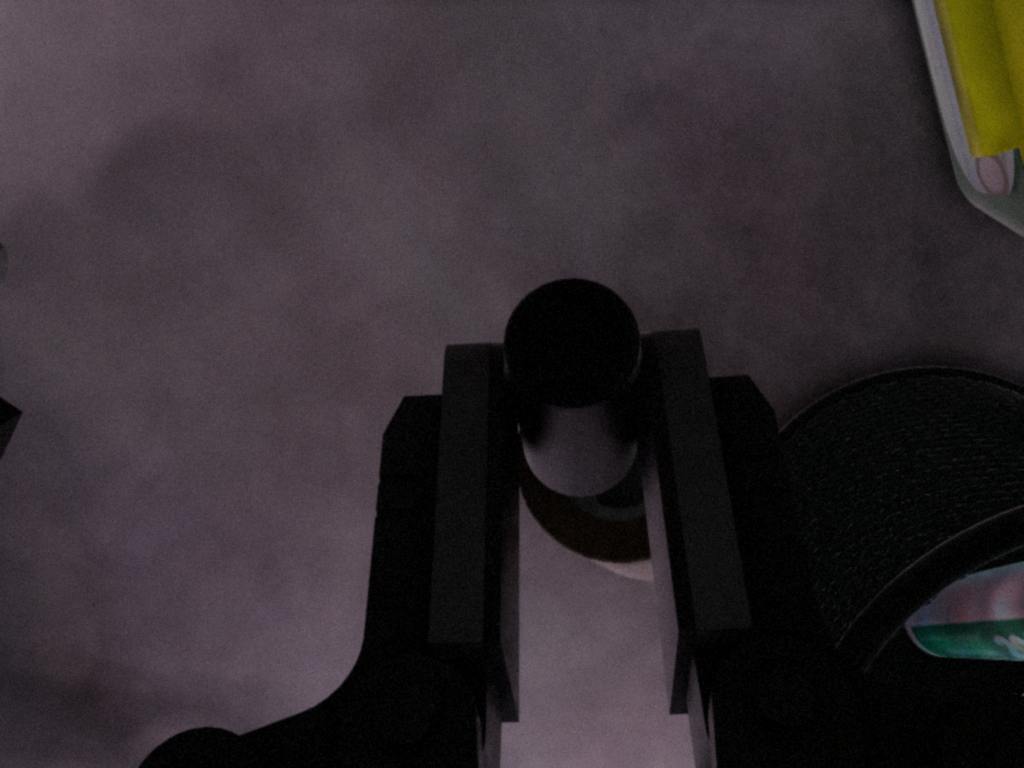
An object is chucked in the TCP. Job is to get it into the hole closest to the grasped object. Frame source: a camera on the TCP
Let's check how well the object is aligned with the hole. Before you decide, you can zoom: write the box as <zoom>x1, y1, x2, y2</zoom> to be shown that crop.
<zoom>410, 240, 780, 610</zoom>
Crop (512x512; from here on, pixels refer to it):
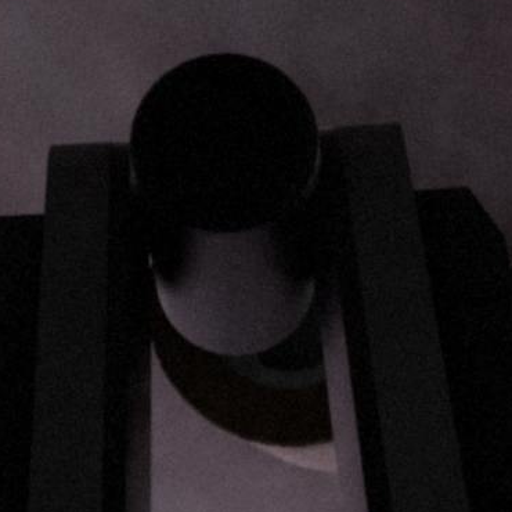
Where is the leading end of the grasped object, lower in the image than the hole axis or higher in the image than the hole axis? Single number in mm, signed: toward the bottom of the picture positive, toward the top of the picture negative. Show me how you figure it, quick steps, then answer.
Leading end at (235, 278), hole at (289, 294)
Gap along the axis ≈ 21.4 mm
Pushed straight in, it lands at (269, 314)
Its miss has a component of 18.6 px toward the bottom of the picture
Scale that way ≈ 8.68 px/mm
Offset = 18.6 / 8.68 = 2.1 mm
So: +2.1
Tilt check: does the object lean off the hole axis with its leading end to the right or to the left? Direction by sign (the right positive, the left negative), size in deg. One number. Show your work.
Leading end at (235, 278)
30 mm back along its center line: (228, 191)
If it were straight, that would be at (166, 205)
The difference has a component of 60.5 px to the right
At about 12.26 px/mm, that's 60.5 / 12.26 = 4.9 mm
Its back end leans asin(4.9 / 30) = 9° that way, so its leading end points to the left
So: -9
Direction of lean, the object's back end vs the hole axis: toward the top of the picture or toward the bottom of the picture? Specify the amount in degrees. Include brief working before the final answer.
Leading end at (235, 278)
30 mm back along its center line: (228, 191)
If it were straight, that would be at (166, 205)
The difference has a component of 12.3 px toward the top of the picture
At about 12.1 px/mm, that's 12.3 / 12.1 = 1.0 mm
Its back end leans asin(1.0 / 30) = 2° that way, so its leading end points toward the bottom of the picture
So: Up, 2°
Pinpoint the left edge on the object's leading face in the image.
(156, 279)
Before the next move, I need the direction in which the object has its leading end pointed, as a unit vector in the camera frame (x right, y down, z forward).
[0.08, 0.28, 0.96]
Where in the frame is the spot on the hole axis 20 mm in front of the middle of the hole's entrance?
(260, 258)
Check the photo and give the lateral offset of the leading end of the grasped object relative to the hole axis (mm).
3.2 mm
